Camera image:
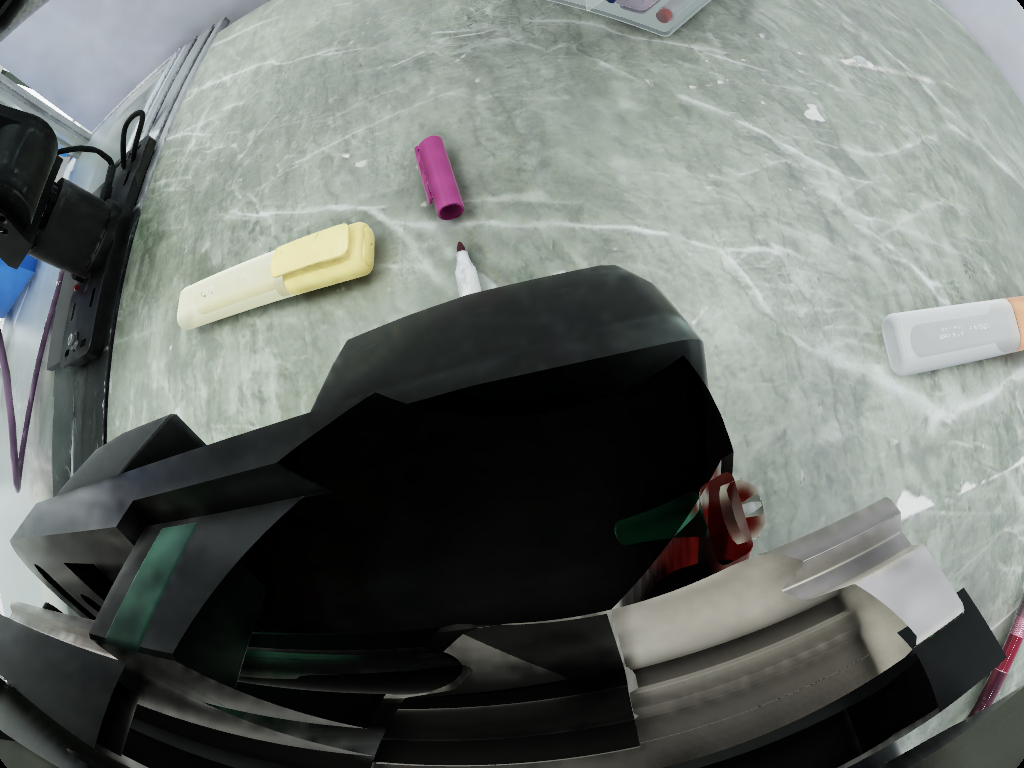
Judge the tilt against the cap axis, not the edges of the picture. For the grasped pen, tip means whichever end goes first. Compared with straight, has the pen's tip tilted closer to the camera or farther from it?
Farther from the camera.
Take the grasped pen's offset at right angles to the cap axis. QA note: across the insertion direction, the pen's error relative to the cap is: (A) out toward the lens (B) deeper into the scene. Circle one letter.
B
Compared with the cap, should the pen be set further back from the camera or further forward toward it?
Further forward
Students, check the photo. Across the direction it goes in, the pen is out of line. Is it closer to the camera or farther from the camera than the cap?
Farther
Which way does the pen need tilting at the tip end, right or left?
Left
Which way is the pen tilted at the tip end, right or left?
Right
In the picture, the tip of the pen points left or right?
right
